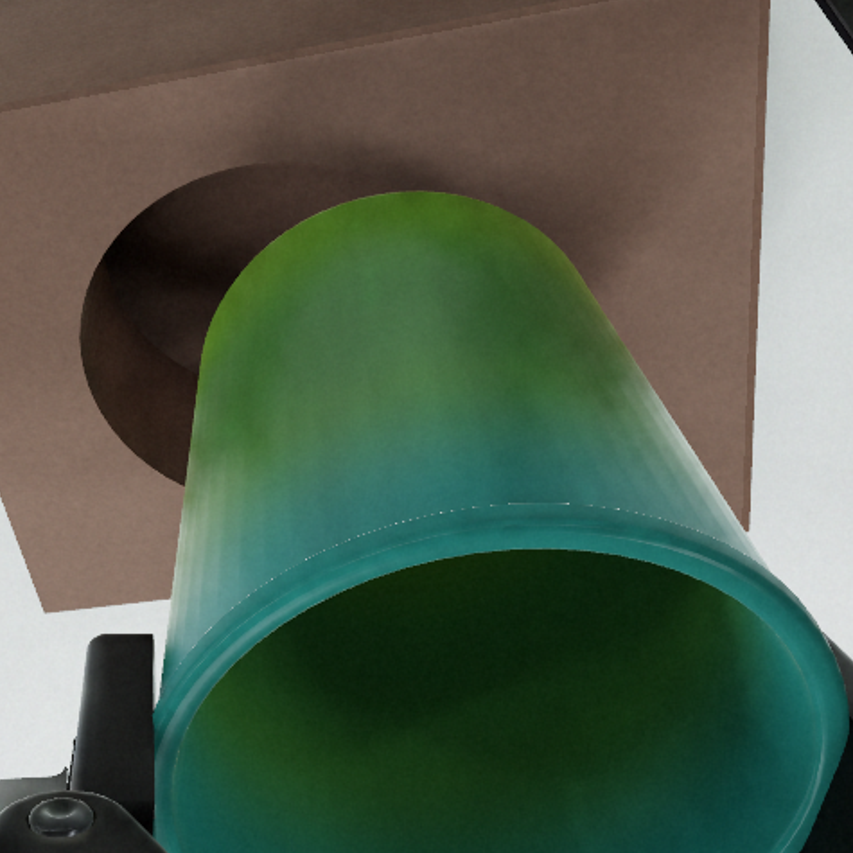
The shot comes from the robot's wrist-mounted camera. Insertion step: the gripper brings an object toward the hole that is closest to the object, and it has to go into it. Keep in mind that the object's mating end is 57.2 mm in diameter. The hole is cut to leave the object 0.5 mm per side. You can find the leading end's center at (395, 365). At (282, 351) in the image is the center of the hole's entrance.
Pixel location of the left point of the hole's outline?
(80, 358)

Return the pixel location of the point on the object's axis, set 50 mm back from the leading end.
(450, 615)

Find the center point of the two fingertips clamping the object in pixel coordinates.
(440, 681)

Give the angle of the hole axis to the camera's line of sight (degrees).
33.8 degrees

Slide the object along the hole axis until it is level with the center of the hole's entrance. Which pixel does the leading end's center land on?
(391, 314)

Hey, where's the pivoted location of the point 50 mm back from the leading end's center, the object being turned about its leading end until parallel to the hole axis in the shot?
(413, 627)

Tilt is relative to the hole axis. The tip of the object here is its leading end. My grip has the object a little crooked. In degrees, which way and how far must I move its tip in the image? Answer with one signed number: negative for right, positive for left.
-4.6°

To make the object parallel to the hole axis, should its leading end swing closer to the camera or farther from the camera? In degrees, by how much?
closer, 1.7 degrees

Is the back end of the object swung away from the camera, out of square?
No

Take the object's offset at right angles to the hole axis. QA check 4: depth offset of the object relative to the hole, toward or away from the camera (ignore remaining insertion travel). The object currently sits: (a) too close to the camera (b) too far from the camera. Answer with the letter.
a

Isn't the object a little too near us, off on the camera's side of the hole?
Yes
